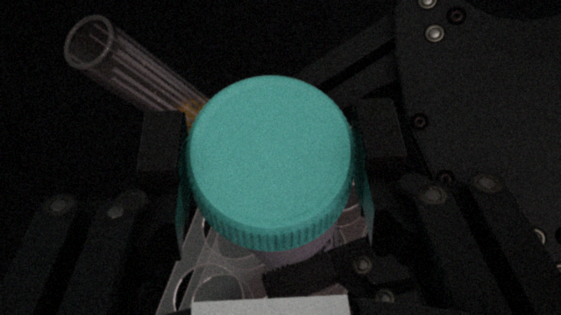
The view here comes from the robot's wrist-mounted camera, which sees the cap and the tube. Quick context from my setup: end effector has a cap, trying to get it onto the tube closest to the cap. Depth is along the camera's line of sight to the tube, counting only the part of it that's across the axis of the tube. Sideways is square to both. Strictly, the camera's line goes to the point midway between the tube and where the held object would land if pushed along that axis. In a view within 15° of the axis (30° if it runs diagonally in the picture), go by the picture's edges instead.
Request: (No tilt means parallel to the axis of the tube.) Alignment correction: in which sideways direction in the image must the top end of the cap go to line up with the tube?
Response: Left
